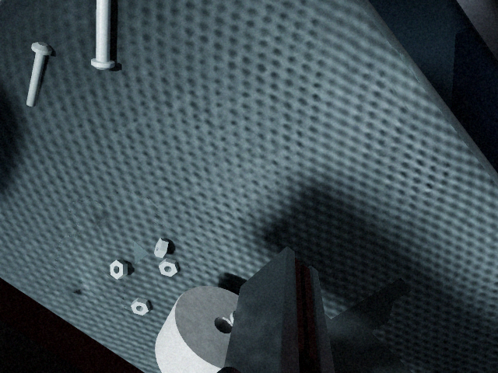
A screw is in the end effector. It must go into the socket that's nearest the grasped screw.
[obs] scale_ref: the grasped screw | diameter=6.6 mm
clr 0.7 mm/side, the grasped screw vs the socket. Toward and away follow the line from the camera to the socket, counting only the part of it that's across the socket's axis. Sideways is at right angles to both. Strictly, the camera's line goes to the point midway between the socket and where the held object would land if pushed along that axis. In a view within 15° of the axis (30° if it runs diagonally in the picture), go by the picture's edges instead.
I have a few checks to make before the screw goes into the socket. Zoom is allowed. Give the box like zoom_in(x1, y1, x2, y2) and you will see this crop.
zoom_in(180, 273, 280, 373)
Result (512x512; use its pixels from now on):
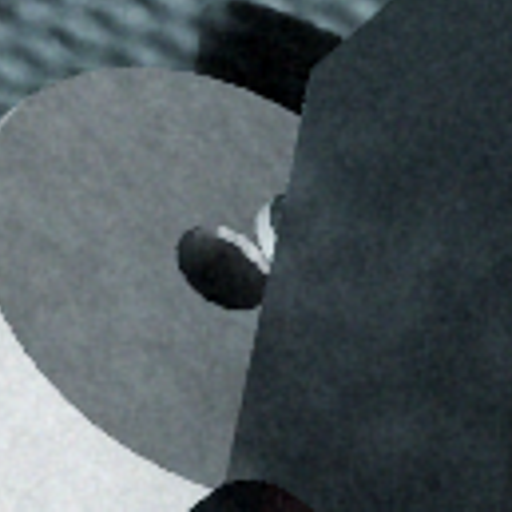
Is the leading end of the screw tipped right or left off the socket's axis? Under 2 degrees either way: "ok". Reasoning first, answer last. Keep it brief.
Leading end at [279, 252]
10 mm back along its center line: [373, 179]
If it were straight, that would be at [340, 158]
The difference has a component of 39.1 px right
At about 14.43 px/mm, that's 39.1 / 14.43 = 2.7 mm
Its tail end leans asin(2.7 / 10) = 16° that way, so its leading end points left
So: left
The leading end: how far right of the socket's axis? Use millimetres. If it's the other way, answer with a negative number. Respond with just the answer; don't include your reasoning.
2.8
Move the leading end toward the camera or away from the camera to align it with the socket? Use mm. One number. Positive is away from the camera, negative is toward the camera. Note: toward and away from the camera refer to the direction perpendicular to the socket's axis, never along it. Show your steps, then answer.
Leading end at [279, 252], socket at [224, 267]
Gap along the axis ≈ 7.6 mm
Pushed straight in, it lands at [235, 320]
Its miss has a component of 37.7 px toward the camera
Scale that way ≈ 9.49 px/mm
Offset = 37.7 / 9.49 = 4.0 mm
So: 4.0
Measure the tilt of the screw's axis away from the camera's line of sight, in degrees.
55 degrees
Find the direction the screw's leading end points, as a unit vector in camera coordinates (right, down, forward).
[-0.67, 0.63, 0.39]
